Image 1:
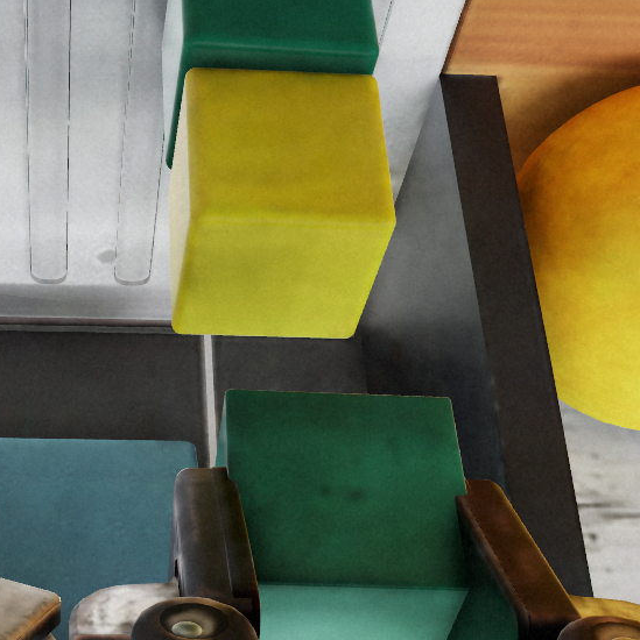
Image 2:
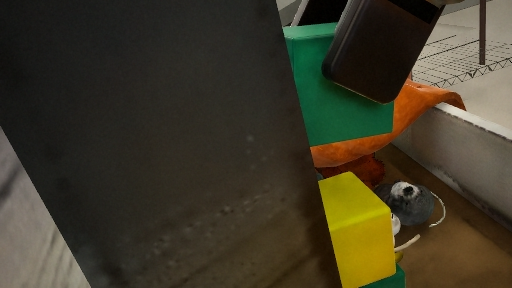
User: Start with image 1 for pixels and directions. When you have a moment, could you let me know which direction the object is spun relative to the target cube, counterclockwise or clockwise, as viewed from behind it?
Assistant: Counterclockwise
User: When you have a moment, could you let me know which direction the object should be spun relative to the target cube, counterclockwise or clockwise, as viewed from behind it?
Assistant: Clockwise
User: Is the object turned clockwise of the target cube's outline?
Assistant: No.
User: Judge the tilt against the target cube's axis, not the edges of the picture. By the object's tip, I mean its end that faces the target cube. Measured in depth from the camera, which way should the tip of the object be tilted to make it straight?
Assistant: Toward the camera
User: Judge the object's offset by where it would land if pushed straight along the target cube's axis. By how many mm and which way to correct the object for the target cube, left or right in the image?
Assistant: 4 mm left
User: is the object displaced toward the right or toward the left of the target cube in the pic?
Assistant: toward the right
